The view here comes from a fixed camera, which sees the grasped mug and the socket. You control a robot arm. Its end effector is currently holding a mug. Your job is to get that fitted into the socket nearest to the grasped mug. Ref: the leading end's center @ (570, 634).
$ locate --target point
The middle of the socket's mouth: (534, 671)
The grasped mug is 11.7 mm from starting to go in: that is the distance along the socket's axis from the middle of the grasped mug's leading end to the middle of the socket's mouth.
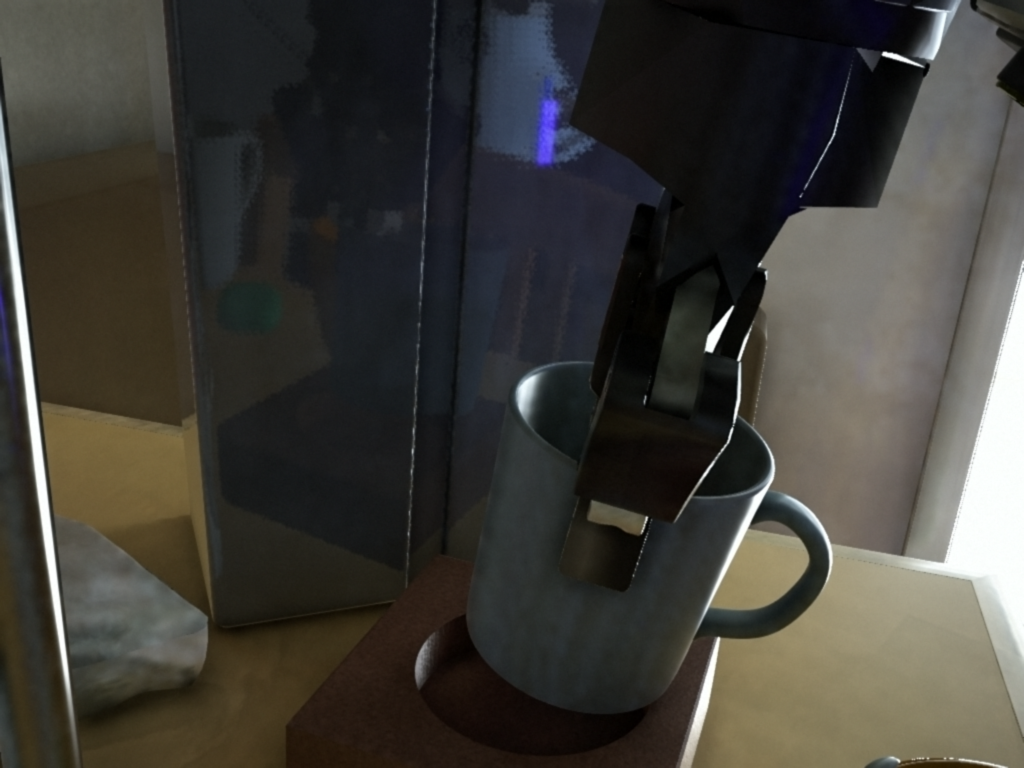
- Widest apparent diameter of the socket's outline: 239 px
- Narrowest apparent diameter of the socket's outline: 150 px
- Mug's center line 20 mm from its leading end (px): (585, 590)
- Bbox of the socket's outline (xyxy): [415, 604, 653, 755]
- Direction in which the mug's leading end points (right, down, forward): [-0.23, 0.88, 0.42]
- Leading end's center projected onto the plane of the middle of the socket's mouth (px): (568, 661)

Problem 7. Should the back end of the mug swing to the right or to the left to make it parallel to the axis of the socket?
Left

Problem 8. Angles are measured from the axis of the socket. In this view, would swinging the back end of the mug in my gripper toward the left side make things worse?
No

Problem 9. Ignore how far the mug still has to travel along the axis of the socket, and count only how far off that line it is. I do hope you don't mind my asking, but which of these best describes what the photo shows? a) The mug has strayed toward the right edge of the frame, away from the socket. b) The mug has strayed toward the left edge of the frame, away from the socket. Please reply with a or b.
a

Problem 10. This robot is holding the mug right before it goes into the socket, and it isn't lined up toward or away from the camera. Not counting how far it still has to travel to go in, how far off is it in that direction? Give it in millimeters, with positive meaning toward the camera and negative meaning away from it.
-8.1 mm

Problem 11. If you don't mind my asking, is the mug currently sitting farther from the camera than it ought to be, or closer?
farther

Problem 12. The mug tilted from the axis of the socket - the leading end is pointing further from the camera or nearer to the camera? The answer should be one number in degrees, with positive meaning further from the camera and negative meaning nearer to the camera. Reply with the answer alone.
3

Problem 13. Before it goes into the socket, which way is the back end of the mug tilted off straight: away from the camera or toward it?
The back end is tilted 3° toward the camera.
